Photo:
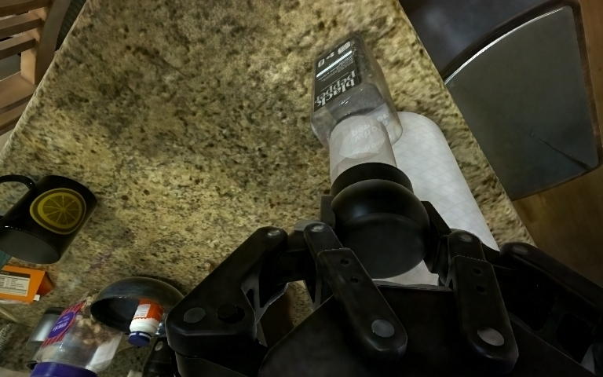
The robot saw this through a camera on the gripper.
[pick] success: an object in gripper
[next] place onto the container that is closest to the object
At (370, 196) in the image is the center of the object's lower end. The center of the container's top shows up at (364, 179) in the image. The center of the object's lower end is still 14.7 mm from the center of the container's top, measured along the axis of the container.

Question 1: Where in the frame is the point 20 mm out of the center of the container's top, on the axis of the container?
(367, 202)
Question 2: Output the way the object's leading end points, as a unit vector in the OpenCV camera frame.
[0.09, -0.61, 0.79]
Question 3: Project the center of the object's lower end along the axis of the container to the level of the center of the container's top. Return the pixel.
(367, 179)
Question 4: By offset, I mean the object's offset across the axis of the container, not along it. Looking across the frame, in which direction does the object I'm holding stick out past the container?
To the right.
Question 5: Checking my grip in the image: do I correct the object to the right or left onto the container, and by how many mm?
Left, 2 mm
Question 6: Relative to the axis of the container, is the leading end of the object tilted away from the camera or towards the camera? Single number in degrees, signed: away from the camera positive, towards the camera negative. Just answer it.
6.3
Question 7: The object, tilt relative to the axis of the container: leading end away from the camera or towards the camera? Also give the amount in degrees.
Away, 6.3°
